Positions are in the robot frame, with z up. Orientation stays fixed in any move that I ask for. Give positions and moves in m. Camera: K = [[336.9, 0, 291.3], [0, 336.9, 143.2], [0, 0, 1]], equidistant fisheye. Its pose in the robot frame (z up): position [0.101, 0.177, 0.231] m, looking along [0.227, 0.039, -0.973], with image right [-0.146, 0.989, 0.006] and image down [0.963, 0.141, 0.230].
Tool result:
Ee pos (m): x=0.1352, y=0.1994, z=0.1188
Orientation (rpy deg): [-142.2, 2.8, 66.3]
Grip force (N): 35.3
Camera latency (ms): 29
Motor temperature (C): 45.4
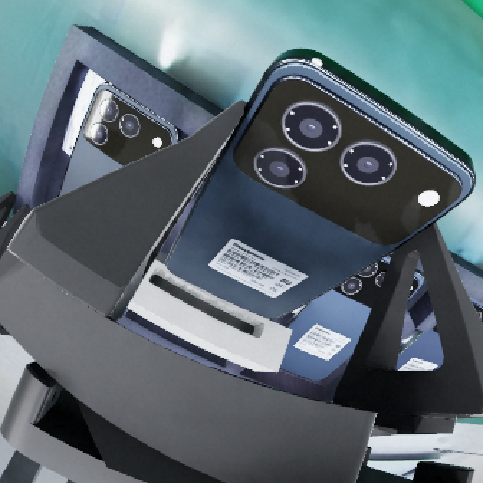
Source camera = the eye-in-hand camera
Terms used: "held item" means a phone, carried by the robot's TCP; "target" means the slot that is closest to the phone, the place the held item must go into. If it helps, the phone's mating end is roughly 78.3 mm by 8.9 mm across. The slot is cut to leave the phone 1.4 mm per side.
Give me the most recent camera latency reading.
29 ms
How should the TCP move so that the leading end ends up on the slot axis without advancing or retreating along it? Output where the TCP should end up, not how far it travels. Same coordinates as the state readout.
x=0.1386, y=0.1949, z=0.1261
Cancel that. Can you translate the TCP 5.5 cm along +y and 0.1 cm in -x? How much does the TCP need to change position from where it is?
x=-0.0010, y=0.0550, z=0.0000
